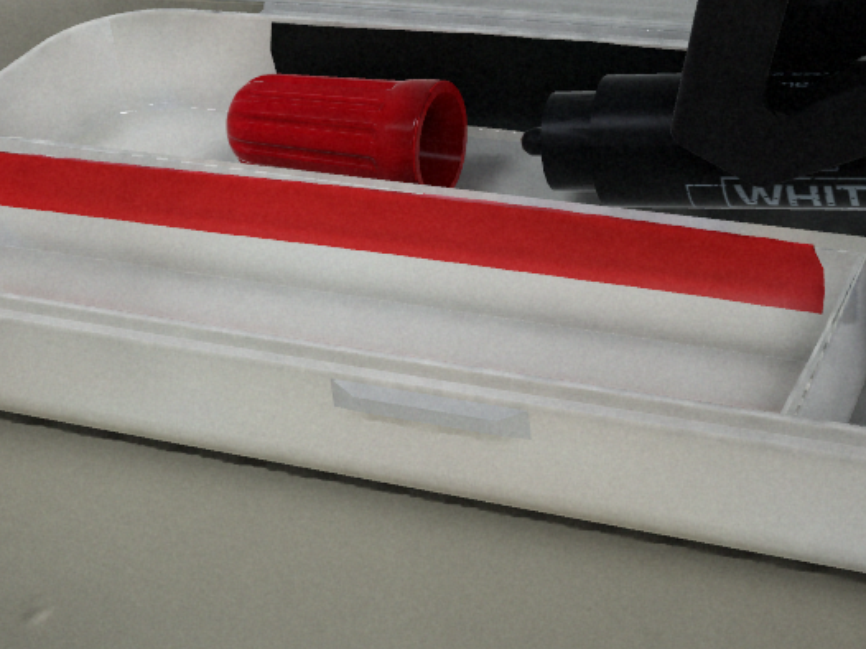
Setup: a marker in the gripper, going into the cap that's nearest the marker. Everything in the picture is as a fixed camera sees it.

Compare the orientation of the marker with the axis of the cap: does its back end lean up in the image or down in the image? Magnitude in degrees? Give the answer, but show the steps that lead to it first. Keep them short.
Leading end at (521, 142)
10 mm back along its center line: (590, 141)
If it were straight, that would be at (588, 149)
The difference has a component of 7.5 px up in the image
At about 7.3 px/mm, that's 7.5 / 7.3 = 1.0 mm
Its back end leans asin(1.0 / 10) = 6° that way, so its leading end points down in the image
Answer: 6 deg up

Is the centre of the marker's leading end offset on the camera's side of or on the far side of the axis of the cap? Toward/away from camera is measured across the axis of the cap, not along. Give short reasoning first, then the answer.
Leading end at (521, 142), cap at (441, 143)
Gap along the axis ≈ 13.0 mm
Pushed straight in, it lands at (437, 133)
Its miss has a component of 5.4 px towards the camera
Scale that way ≈ 2.91 px/mm
Offset = 5.4 / 2.91 = 1.9 mm
Answer: Camera's side

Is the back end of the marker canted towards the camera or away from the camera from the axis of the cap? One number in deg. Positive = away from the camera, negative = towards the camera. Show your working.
Leading end at (521, 142)
10 mm back along its center line: (590, 141)
If it were straight, that would be at (588, 149)
The difference has a component of 1.4 px away from the camera
At about 2.48 px/mm, that's 1.4 / 2.48 = 0.6 mm
Its back end leans asin(0.6 / 10) = 3° that way, so its leading end points towards the camera
Answer: 3

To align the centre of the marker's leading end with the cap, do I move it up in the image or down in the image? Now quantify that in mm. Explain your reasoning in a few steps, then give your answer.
Leading end at (521, 142), cap at (441, 143)
Gap along the axis ≈ 13.0 mm
Pushed straight in, it lands at (437, 133)
Its miss has a component of 10.1 px up in the image
Scale that way ≈ 7.01 px/mm
Offset = 10.1 / 7.01 = 1.4 mm
Answer: 1.4 mm down
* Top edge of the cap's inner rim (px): (447, 91)
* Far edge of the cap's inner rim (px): (463, 145)
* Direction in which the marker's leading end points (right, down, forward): [-0.93, -0.01, 0.36]
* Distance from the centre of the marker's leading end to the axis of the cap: 2.4 mm
